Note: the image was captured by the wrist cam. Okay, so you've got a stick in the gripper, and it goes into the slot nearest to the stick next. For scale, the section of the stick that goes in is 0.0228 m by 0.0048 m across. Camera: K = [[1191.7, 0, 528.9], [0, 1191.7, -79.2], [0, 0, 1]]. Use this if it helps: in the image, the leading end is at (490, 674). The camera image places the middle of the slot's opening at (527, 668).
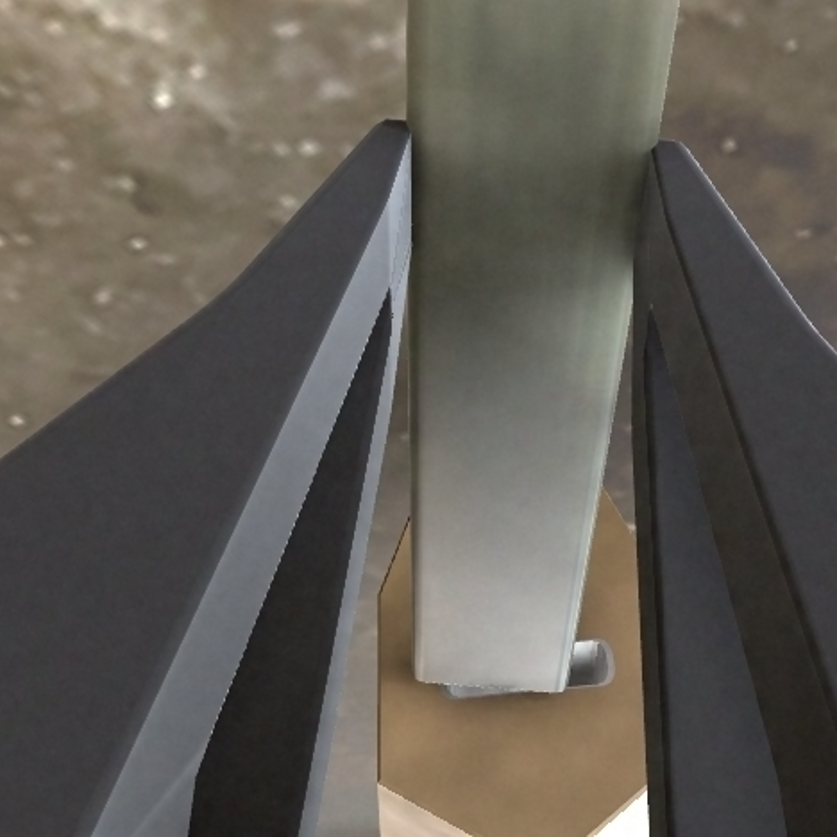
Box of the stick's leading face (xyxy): [412, 652, 567, 697]
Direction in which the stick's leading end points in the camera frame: [-0.05, 0.80, 0.60]
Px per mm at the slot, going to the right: 6.7
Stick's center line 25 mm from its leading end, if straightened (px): (495, 583)
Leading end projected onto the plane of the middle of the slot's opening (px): (490, 679)
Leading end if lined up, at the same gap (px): (527, 664)

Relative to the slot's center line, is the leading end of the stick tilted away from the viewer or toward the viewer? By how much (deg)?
4° away

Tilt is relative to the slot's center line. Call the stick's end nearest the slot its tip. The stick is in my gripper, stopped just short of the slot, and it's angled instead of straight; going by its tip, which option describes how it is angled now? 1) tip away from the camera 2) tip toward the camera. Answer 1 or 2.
1

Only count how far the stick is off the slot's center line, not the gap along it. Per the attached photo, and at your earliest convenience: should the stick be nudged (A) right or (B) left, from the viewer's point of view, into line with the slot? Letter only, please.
A

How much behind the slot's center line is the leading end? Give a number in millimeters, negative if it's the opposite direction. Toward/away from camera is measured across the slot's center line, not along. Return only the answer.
-2

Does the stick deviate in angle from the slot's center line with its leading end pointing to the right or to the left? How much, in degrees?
1° left

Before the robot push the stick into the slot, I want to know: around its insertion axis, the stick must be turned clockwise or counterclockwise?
Counterclockwise

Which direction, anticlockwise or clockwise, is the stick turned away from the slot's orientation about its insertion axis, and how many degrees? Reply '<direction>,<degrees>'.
clockwise,9
